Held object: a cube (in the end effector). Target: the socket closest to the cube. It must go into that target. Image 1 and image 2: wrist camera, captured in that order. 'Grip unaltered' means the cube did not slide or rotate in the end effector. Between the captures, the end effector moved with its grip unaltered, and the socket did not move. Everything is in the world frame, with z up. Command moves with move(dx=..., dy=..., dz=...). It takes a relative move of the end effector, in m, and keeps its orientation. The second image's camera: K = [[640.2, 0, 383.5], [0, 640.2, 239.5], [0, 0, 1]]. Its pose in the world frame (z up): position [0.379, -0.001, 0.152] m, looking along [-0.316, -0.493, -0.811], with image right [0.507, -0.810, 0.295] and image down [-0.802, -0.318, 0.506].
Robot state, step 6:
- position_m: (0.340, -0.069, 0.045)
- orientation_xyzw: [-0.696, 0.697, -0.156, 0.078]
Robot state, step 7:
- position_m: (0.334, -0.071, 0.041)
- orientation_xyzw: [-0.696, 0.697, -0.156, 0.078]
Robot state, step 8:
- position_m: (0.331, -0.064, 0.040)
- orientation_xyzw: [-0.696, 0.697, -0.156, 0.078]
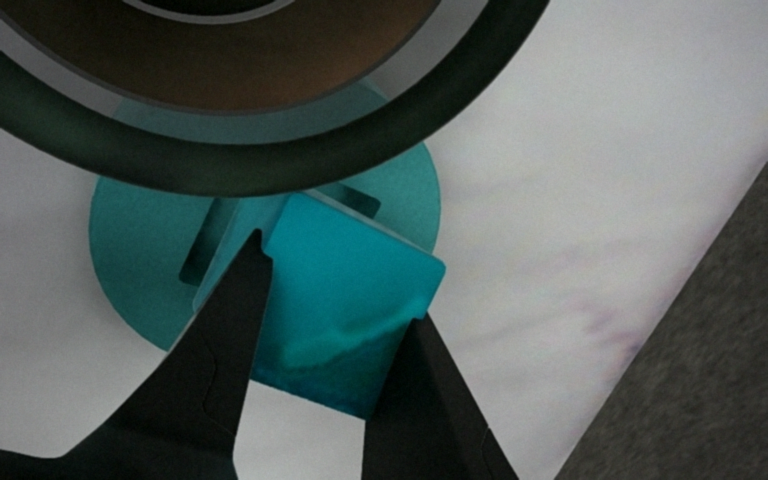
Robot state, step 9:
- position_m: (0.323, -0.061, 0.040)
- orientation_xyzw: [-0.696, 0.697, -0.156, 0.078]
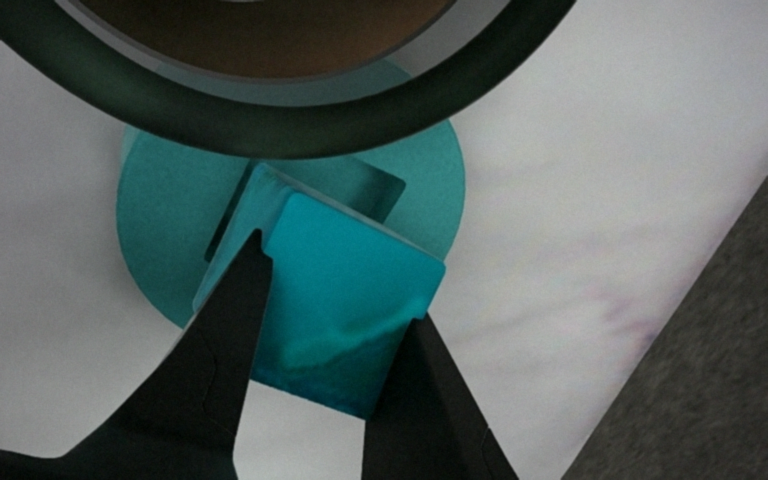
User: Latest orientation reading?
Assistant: [-0.696, 0.697, -0.156, 0.078]
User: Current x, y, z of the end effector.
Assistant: (0.323, -0.061, 0.040)
